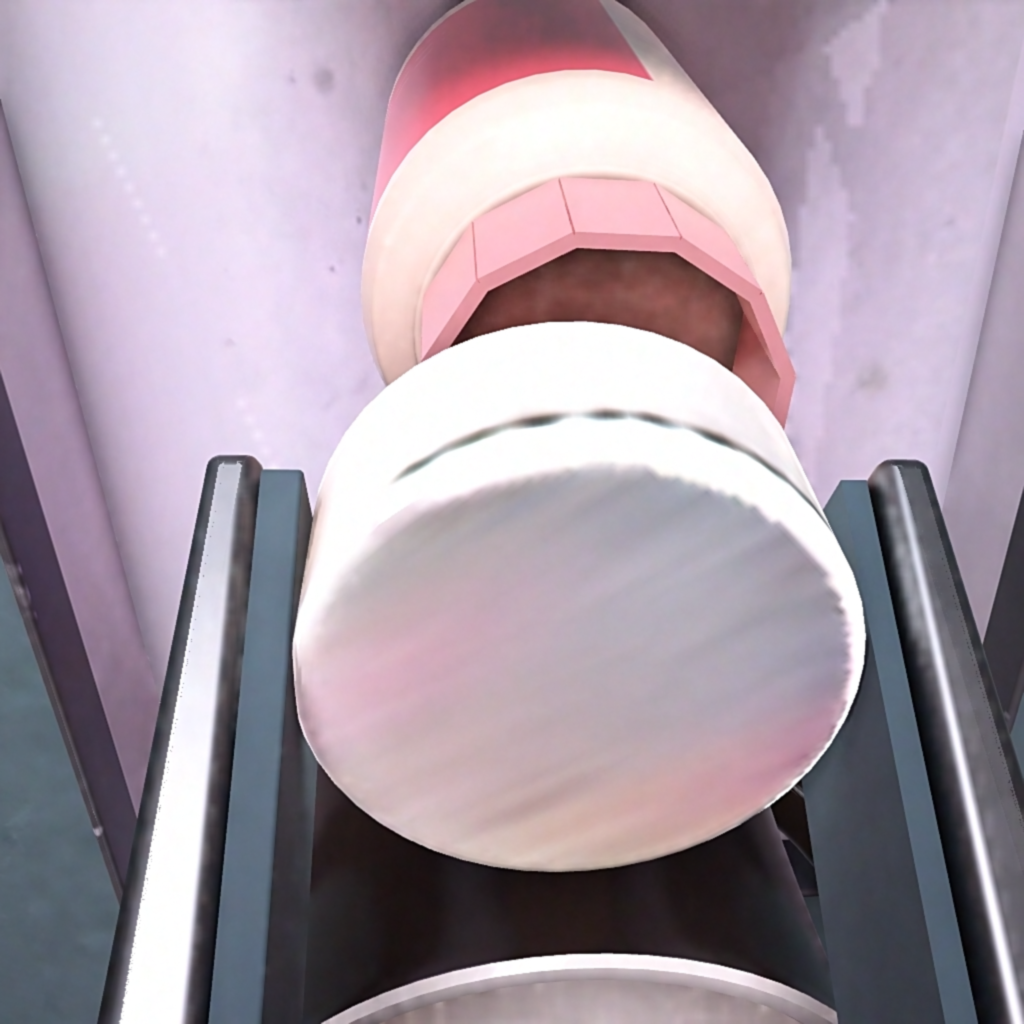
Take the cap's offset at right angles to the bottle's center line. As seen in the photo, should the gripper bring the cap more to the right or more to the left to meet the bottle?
It should bring it more to the right.

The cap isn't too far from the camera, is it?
Yes, it is.

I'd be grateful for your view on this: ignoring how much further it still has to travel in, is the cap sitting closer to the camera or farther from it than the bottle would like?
farther
